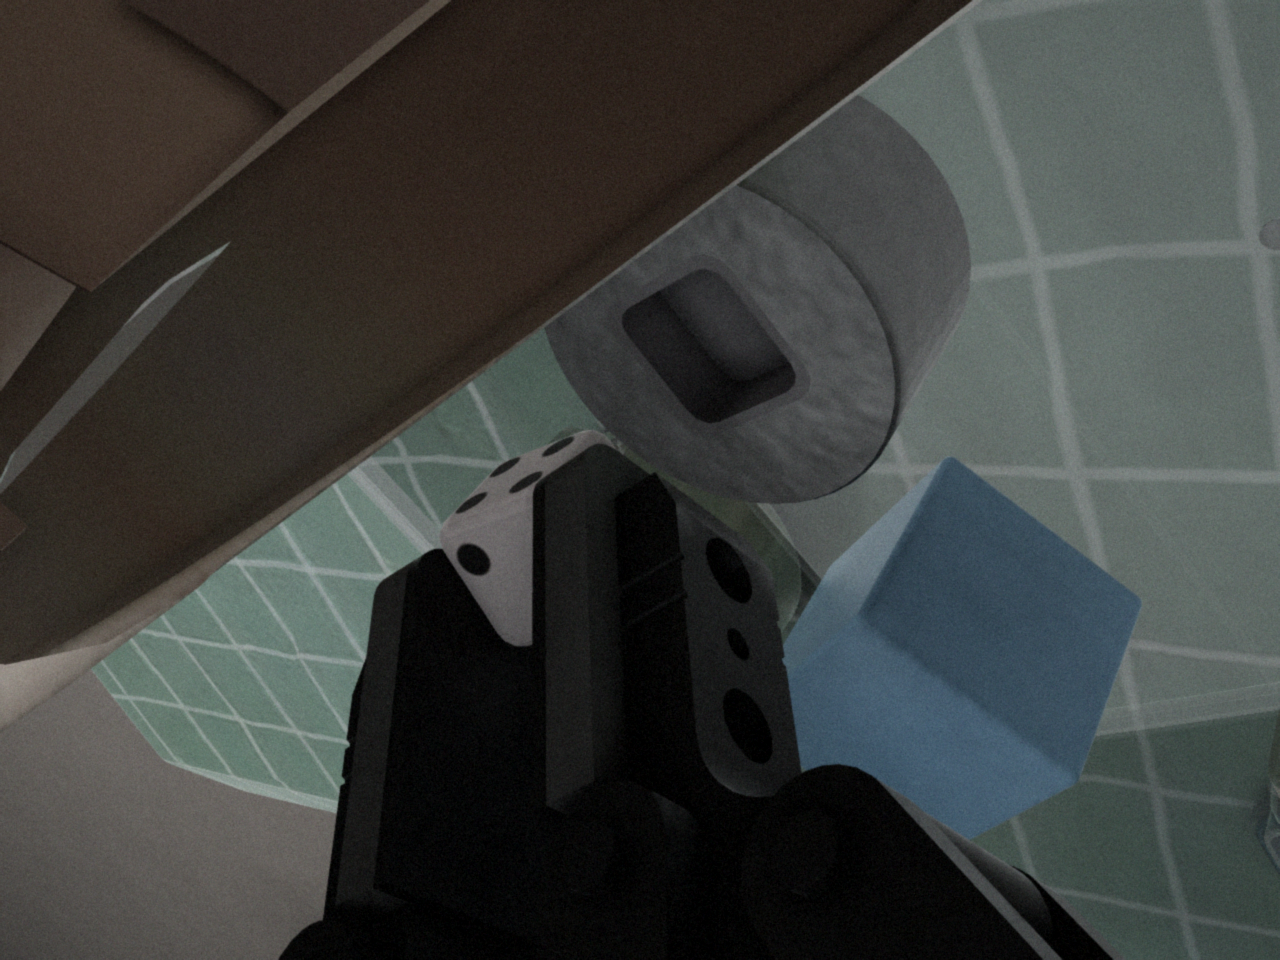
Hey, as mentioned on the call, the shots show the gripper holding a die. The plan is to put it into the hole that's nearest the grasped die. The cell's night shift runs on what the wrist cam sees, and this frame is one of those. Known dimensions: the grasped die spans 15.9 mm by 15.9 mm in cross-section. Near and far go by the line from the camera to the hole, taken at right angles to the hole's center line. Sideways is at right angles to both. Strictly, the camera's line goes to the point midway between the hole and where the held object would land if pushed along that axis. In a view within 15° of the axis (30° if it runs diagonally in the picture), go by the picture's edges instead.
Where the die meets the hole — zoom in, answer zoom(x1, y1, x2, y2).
zoom(440, 40, 1050, 650)
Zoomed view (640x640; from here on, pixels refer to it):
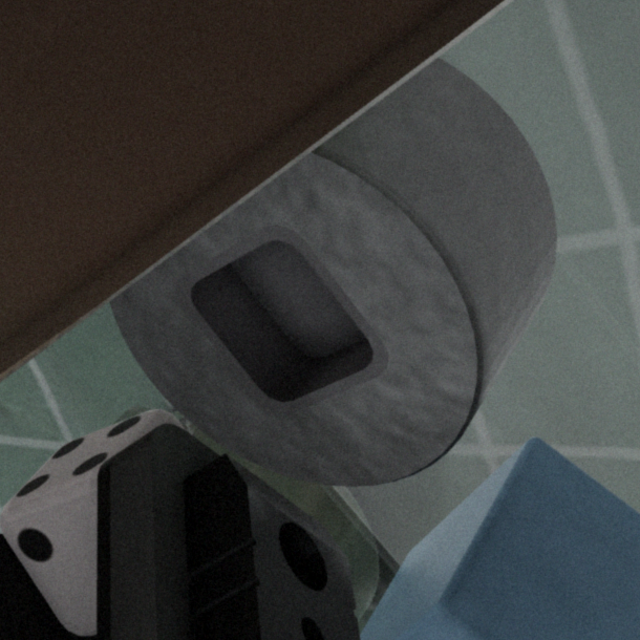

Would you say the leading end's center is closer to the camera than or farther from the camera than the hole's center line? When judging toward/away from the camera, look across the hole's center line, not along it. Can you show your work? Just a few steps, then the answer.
Leading end at (153, 482), hole at (279, 324)
Gap along the axis ≈ 30.9 mm
Pushed straight in, it lands at (287, 315)
Its miss has a component of 11.7 px closer to the camera
Scale that way ≈ 6.11 px/mm
Offset = 11.7 / 6.11 = 1.9 mm
So: Closer

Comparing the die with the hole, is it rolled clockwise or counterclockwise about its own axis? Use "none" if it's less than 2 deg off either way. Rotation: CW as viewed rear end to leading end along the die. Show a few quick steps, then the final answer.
Across its leading end, its midline runs from (115, 419) to (190, 542)
Matched to the hole, that would run from (108, 422) to (197, 540)
So it's rolled about 7° clockwise
So: Clockwise

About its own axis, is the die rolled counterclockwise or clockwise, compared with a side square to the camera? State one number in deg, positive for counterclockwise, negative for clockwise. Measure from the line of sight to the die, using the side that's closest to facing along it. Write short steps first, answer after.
Across its leading end, its midline runs from (115, 419) to (190, 542)
Square to the camera, that would run from (94, 434) to (211, 529)
So it's rolled about 25° clockwise
So: -25

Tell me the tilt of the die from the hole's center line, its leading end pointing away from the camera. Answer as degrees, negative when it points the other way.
13

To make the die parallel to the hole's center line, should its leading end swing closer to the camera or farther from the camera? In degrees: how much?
Closer, 13 deg
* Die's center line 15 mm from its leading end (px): (88, 562)
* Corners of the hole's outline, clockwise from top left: (181, 290), (284, 231), (383, 360), (275, 408)
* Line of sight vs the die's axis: 40 deg
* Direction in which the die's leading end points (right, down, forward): [0.38, -0.49, 0.79]
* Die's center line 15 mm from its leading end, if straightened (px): (74, 579)
